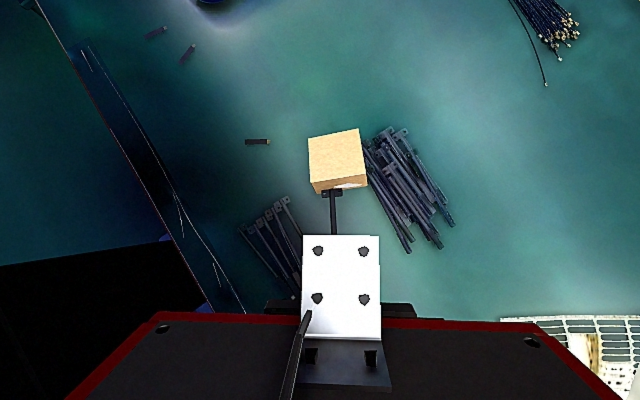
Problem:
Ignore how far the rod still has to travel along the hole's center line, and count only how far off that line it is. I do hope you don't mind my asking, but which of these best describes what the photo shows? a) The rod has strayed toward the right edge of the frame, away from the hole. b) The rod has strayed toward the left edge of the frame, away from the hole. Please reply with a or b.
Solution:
b

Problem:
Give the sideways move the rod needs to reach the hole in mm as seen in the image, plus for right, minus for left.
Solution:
+13.9 mm

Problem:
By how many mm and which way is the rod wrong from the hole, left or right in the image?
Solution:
13.9 mm left
